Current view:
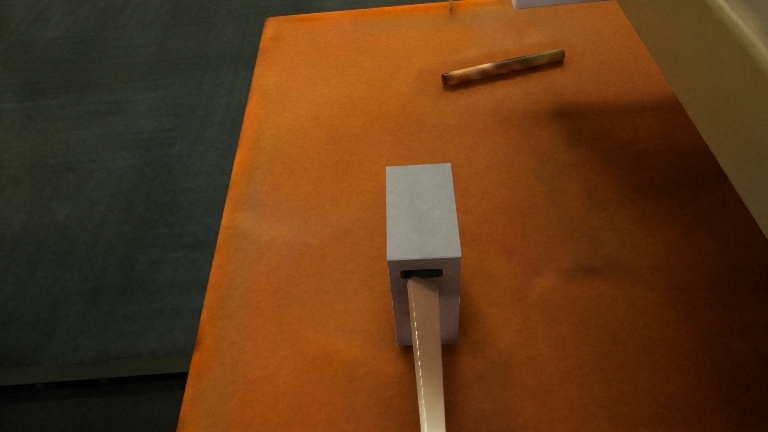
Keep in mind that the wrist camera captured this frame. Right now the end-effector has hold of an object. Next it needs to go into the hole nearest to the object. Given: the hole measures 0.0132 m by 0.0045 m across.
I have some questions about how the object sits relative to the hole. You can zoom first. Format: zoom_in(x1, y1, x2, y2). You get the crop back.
zoom_in(350, 220, 510, 380)
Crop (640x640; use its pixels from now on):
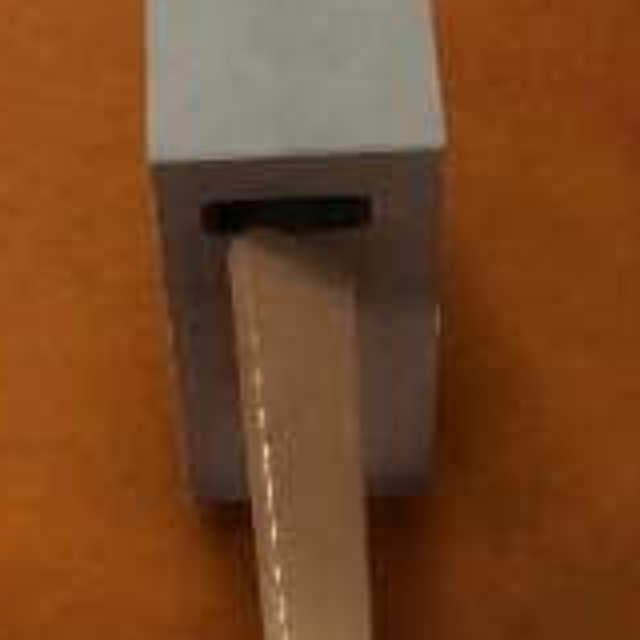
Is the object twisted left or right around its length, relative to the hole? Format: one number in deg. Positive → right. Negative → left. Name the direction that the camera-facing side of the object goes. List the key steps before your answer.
Across its leading end, its midline runs from (236, 227) to (342, 262)
Matched to the hole, that would run from (231, 248) to (348, 241)
So it's rolled about 28° right
So: +28
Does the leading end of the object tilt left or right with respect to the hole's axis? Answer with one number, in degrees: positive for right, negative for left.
-1
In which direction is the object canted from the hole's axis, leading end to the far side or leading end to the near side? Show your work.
Leading end at (289, 245)
30 mm back along its center line: (308, 502)
If it were straight, that would be at (307, 544)
The difference has a component of 35.2 px to the near side
At about 5.82 px/mm, that's 35.2 / 5.82 = 6.0 mm
Its rear end leans asin(6.0 / 30) = 12° that way, so its leading end points to the far side
So: far side
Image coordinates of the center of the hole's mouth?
(286, 214)
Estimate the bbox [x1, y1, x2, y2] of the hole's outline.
[213, 197, 357, 232]
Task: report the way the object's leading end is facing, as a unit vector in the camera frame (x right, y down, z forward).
[0.00, -0.60, 0.80]
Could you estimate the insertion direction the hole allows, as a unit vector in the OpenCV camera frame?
[0.00, -0.75, 0.66]
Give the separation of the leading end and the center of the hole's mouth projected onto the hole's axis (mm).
3.2
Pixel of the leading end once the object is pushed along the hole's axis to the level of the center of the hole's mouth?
(288, 216)
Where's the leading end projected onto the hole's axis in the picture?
(287, 243)
